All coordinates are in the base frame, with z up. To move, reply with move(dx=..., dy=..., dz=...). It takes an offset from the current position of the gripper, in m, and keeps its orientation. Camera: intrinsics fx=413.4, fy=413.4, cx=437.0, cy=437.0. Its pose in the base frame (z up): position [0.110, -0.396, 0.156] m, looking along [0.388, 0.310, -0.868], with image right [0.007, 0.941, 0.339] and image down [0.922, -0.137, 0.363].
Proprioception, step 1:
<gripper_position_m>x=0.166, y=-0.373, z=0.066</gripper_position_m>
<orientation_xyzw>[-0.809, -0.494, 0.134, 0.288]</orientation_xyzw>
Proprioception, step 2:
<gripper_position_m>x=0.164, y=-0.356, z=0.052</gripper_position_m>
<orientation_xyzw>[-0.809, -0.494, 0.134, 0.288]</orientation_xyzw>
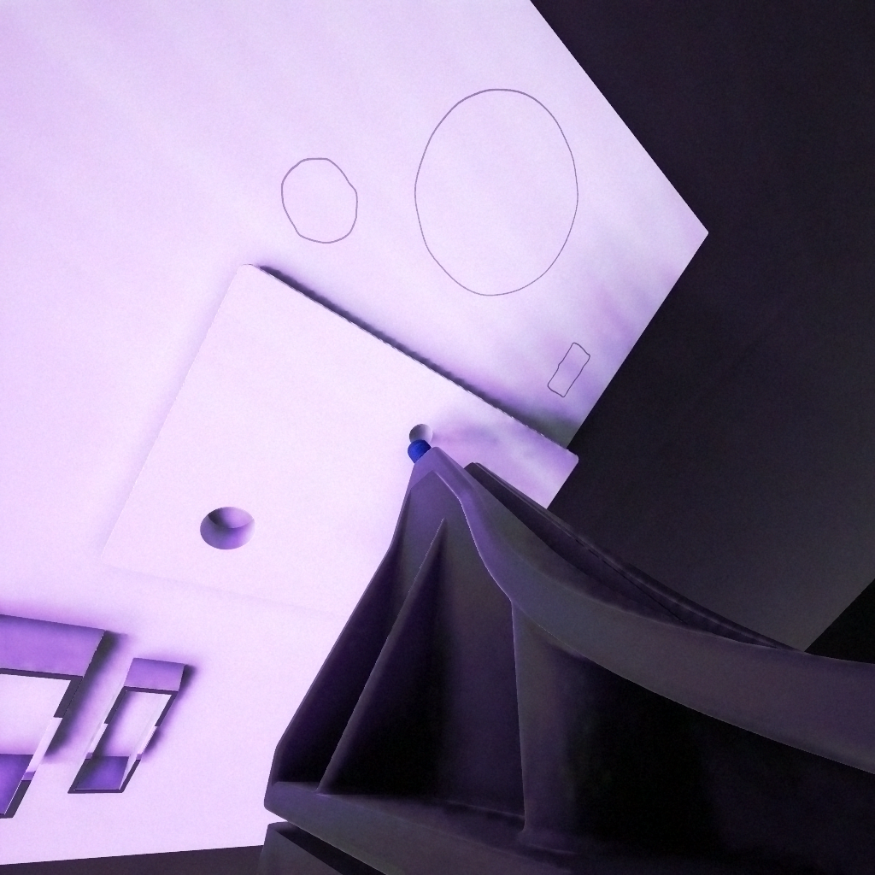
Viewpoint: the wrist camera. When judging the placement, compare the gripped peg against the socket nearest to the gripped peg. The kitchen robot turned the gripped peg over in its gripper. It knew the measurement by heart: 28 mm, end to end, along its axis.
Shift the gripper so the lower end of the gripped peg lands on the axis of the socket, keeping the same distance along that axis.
move(dx=0.000, dy=0.005, dz=0.000)
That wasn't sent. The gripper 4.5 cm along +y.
move(dx=0.000, dy=0.045, dz=0.000)
